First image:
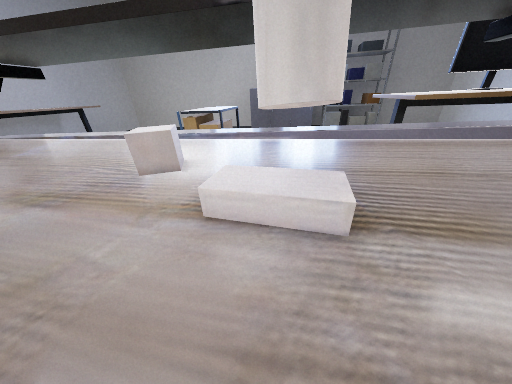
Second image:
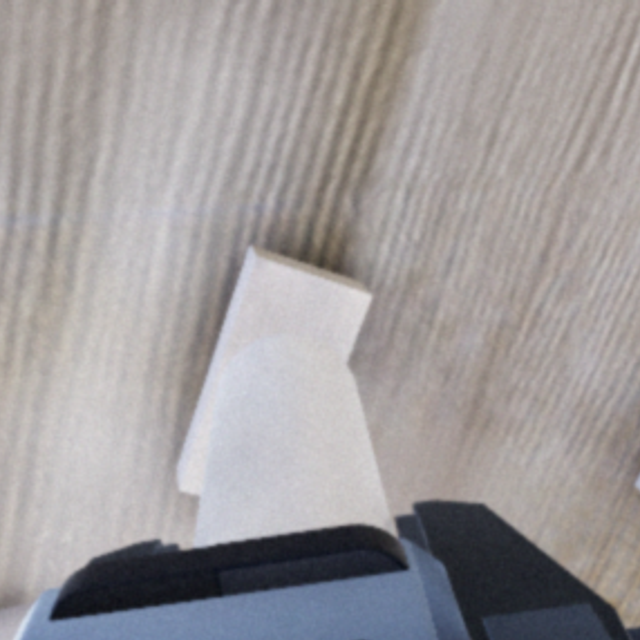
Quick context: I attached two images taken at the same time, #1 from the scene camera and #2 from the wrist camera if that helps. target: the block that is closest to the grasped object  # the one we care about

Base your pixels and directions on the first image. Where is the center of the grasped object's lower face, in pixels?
(298, 105)

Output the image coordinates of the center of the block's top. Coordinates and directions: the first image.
(274, 178)

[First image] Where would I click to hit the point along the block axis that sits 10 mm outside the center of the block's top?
(275, 156)

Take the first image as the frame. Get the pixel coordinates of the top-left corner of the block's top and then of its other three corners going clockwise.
(196, 187), (225, 164), (344, 170), (357, 202)

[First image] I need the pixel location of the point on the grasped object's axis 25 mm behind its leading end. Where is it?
(299, 20)

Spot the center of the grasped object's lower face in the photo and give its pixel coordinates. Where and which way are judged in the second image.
(286, 403)

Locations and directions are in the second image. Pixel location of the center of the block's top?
(271, 397)

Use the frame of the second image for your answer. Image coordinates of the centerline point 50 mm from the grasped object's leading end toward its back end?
(292, 513)

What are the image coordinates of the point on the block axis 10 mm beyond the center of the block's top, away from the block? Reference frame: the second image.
(276, 411)

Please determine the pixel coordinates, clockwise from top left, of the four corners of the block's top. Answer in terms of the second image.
(255, 255), (374, 295), (285, 520), (177, 491)

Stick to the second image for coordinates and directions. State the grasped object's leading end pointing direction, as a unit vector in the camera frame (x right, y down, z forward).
[0.00, -0.48, 0.88]

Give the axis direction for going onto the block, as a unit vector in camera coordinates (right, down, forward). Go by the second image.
[-0.11, -0.47, 0.88]

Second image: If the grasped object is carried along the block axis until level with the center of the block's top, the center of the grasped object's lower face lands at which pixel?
(270, 362)

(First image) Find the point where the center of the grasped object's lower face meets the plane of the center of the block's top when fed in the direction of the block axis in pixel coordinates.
(294, 177)

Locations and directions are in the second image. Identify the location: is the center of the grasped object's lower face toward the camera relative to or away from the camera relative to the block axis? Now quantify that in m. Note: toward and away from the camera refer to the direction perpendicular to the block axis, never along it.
toward, 0.008 m

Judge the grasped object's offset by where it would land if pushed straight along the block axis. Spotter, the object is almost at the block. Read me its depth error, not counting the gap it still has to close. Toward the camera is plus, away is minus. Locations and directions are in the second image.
+8 mm

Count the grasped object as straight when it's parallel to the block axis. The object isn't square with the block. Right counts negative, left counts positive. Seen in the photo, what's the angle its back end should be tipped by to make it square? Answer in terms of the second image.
-6°

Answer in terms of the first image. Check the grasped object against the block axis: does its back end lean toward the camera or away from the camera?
away

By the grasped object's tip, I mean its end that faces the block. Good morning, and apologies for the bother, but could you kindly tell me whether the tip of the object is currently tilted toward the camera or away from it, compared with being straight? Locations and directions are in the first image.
Toward
